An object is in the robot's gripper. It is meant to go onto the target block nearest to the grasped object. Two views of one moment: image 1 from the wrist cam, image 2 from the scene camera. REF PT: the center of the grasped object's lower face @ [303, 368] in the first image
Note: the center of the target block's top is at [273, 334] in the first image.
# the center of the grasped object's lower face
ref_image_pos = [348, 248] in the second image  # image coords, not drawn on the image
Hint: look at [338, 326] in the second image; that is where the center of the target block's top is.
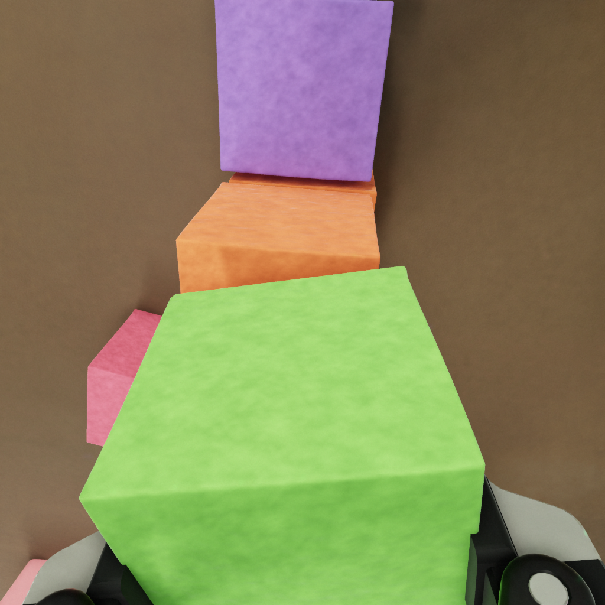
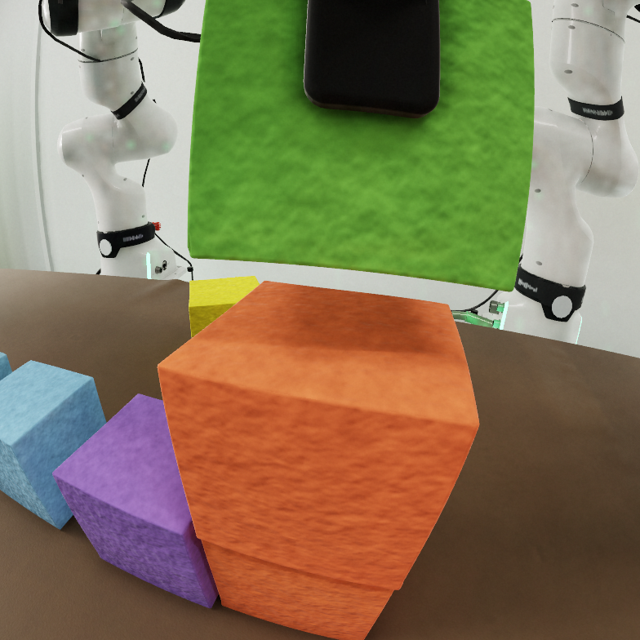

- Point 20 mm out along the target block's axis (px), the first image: [265, 372]
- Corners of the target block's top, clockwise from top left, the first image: [173, 238], [382, 256], [356, 413], [187, 396]
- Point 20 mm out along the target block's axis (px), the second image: [344, 245]
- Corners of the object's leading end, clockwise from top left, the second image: [188, 259], [252, 228], [430, 247], [514, 293]
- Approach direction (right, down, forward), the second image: [-0.02, 0.89, 0.45]
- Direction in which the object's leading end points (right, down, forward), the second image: [-0.07, 0.92, 0.40]
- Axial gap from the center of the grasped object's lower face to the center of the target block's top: 17 mm
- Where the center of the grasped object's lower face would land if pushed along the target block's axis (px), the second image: [343, 310]
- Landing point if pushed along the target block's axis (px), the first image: [307, 336]

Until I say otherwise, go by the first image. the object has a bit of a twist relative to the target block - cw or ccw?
ccw

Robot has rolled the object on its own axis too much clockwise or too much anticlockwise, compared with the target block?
anticlockwise

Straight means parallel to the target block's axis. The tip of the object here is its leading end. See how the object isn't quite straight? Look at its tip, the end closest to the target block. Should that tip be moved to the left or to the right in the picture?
Right

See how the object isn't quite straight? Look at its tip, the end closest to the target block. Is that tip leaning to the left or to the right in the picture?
Left

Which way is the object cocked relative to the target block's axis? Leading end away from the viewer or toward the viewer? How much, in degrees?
1 degree toward

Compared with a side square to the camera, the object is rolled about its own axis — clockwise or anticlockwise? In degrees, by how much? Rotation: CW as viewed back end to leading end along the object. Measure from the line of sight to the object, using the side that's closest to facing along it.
8 degrees anticlockwise

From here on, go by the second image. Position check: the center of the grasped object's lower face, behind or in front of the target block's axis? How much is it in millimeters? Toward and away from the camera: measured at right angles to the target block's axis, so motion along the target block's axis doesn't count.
11 mm behind
